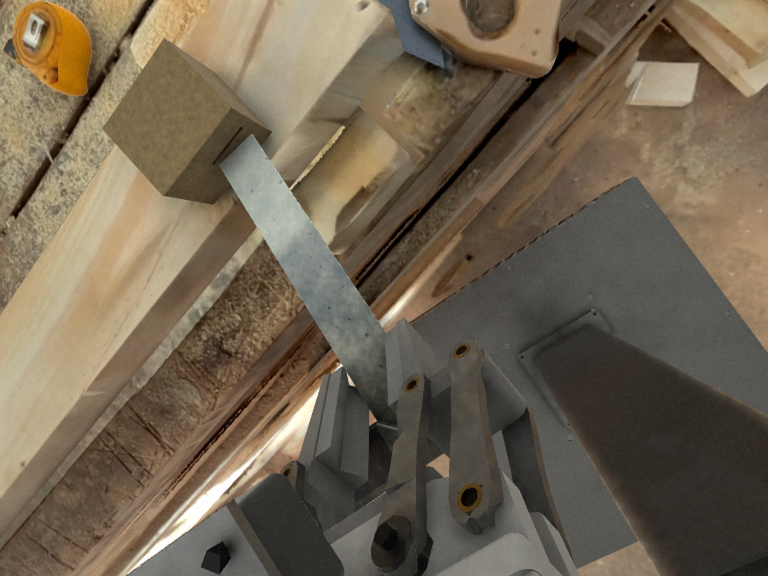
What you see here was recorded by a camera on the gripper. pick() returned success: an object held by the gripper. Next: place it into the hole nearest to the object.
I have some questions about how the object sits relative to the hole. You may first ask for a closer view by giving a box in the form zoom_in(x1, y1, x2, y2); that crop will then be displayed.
zoom_in(170, 90, 390, 310)
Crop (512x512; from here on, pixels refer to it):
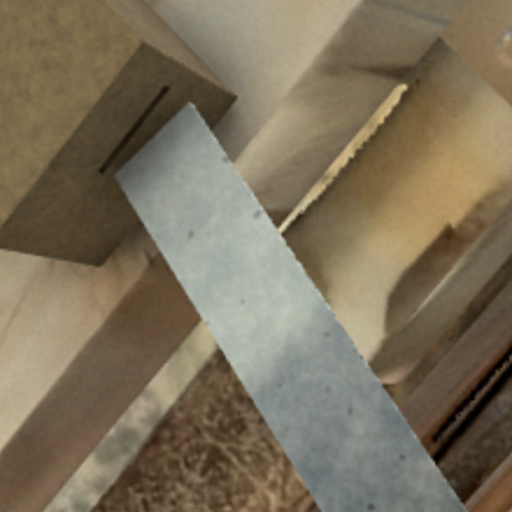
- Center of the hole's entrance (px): (133, 130)
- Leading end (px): (153, 140)
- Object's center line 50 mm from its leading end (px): (245, 284)
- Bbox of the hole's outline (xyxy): [96, 85, 170, 174]
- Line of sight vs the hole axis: 56.3°
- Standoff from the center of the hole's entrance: 3.1 mm
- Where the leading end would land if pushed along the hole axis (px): (145, 132)
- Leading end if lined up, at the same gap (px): (141, 139)
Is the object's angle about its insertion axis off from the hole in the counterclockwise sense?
No.
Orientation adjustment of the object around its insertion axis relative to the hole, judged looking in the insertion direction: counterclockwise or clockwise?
counterclockwise
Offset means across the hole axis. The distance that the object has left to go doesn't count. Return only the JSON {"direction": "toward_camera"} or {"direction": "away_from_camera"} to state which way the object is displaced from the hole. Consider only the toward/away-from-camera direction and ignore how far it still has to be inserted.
{"direction": "away_from_camera"}
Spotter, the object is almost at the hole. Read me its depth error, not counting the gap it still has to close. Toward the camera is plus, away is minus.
-3.7 mm
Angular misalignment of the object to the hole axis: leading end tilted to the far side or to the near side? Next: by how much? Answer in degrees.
Far side, 10.7°
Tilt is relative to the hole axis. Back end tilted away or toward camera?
toward
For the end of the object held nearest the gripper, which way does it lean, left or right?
left
